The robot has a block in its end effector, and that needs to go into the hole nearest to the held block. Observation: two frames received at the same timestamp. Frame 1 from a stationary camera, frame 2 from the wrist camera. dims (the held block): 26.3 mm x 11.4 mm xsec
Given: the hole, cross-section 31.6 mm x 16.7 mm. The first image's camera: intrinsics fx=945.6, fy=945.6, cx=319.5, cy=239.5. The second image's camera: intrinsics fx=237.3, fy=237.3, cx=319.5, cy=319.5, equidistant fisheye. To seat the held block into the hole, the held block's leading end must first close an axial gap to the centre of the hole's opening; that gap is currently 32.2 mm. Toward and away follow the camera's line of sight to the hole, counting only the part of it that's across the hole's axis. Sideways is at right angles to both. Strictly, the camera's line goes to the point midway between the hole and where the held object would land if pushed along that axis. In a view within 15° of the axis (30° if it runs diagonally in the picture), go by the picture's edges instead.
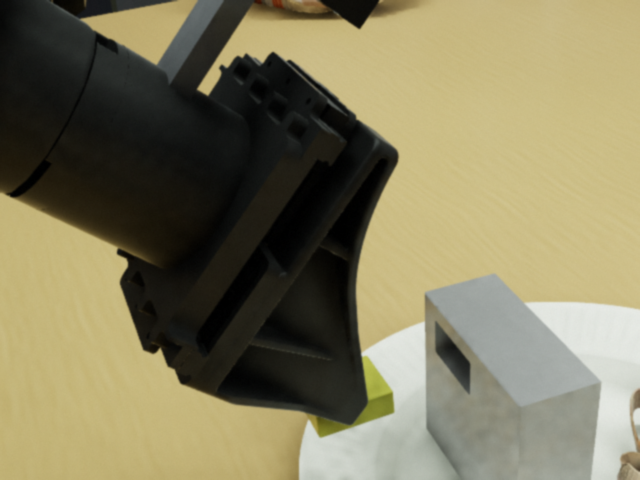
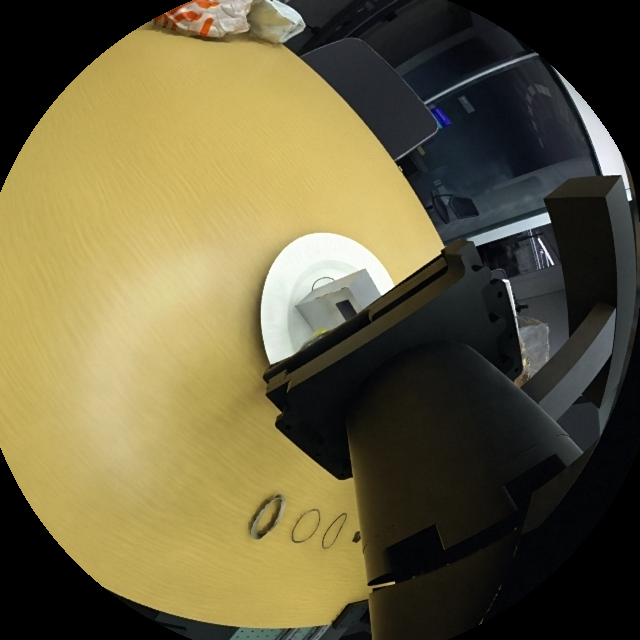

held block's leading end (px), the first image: [381, 383]
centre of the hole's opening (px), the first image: [452, 357]
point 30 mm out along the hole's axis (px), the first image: [384, 376]
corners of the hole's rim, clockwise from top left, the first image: [435, 319], [470, 363], [469, 396], [435, 351]
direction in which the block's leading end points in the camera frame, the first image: [0.93, -0.26, 0.25]
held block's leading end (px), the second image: [330, 341]
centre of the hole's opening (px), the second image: [350, 316]
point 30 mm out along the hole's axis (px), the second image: [332, 337]
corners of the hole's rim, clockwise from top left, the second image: [334, 303], [348, 299], [366, 328], [352, 331]
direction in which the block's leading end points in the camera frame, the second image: [0.56, -0.61, 0.56]
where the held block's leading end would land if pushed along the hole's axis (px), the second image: [349, 317]
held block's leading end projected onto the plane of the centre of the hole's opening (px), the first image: [453, 362]

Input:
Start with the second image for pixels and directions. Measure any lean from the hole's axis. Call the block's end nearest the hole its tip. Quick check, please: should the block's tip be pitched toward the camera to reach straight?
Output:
No

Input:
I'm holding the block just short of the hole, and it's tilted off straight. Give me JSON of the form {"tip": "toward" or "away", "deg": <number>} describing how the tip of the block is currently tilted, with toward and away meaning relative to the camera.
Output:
{"tip": "toward", "deg": 2}

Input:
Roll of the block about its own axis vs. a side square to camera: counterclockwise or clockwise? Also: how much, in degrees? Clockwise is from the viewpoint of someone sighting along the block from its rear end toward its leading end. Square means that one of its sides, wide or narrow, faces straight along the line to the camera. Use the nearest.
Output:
clockwise, 25°

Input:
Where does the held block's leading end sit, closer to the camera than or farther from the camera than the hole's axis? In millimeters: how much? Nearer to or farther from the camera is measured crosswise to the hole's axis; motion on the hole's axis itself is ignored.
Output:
farther, 2.1 mm

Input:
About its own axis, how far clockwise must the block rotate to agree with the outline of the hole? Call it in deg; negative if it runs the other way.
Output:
2

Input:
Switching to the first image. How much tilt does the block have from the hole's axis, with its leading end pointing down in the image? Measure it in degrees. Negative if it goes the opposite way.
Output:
-2

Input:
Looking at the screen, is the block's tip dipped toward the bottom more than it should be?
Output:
No
